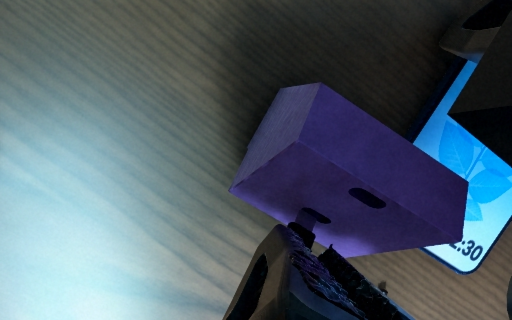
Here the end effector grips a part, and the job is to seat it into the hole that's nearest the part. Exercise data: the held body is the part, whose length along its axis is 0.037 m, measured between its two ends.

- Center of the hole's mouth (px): (316, 215)
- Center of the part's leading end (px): (308, 214)
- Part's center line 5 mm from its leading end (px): (303, 225)
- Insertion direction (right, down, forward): [0.37, -0.81, 0.46]
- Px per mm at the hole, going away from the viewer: 1.0
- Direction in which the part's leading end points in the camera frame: [0.40, -0.79, 0.46]
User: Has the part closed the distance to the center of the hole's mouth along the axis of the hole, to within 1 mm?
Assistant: Yes
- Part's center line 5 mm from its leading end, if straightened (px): (304, 225)
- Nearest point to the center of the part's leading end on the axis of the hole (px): (315, 217)
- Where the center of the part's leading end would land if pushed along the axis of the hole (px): (308, 213)
